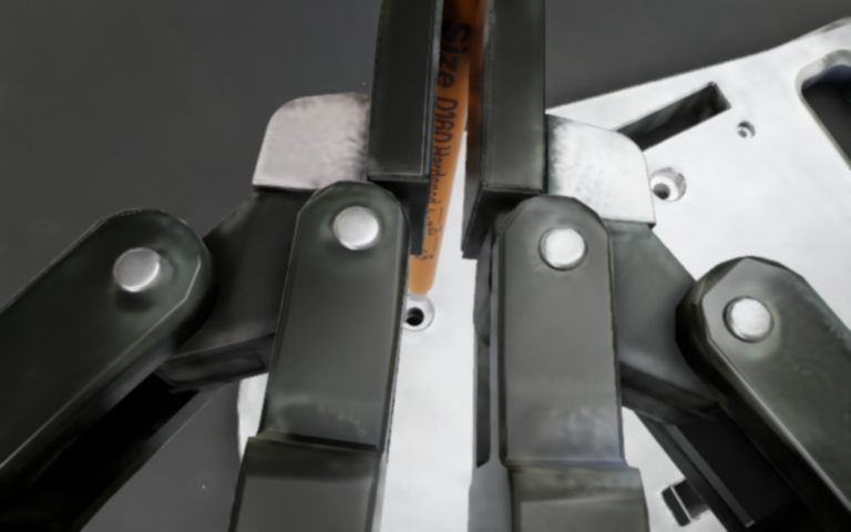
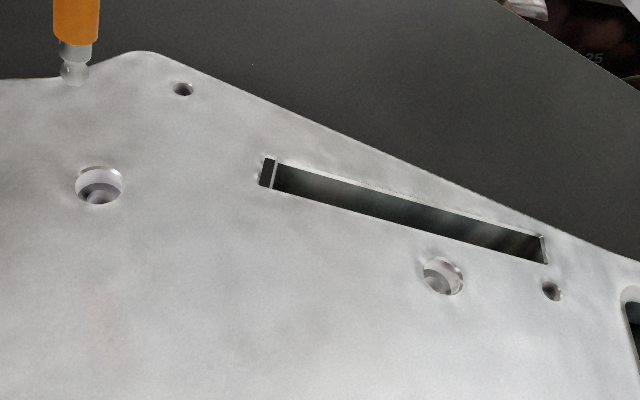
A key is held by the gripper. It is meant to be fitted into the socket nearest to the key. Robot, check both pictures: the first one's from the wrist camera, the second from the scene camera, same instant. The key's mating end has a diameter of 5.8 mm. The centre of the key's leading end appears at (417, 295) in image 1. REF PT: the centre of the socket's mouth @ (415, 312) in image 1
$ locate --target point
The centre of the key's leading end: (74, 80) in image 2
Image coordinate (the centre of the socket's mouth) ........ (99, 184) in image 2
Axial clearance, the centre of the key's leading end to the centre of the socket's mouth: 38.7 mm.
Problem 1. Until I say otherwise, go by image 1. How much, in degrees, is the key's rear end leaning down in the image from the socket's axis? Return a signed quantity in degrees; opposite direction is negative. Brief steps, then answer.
Leading end at (417, 295)
50 mm back along its center line: (428, 215)
If it were straight, that would be at (423, 234)
The difference has a component of 19.5 px up in the image
At about 4.38 px/mm, that's 19.5 / 4.38 = 4.5 mm
Its rear end leans asin(4.5 / 50) = 5° that way, so its leading end points down in the image
=> -5

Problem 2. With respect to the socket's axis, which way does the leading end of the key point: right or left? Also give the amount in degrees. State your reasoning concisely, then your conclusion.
Leading end at (417, 295)
50 mm back along its center line: (428, 215)
If it were straight, that would be at (423, 234)
The difference has a component of 4.7 px right
At about 4.65 px/mm, that's 4.7 / 4.65 = 1.0 mm
Its rear end leans asin(1.0 / 50) = 1° that way, so its leading end points left
=> left, 1 deg

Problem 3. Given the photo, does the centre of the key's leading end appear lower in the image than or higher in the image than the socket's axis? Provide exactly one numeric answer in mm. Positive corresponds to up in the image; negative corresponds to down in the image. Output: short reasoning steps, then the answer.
Leading end at (417, 295), socket at (415, 312)
Gap along the axis ≈ 38.7 mm
Pushed straight in, it lands at (414, 325)
Its miss has a component of 13.6 px down in the image
Scale that way ≈ 2.99 px/mm
Offset = 13.6 / 2.99 = 4.5 mm
=> -4.5
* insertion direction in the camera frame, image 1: [-0.04, 0.29, 0.96]
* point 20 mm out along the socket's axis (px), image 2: (96, 133)
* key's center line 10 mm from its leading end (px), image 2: (75, 39)
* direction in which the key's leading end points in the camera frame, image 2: [-0.35, 0.63, 0.70]
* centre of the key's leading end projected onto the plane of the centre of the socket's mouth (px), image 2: (84, 193)
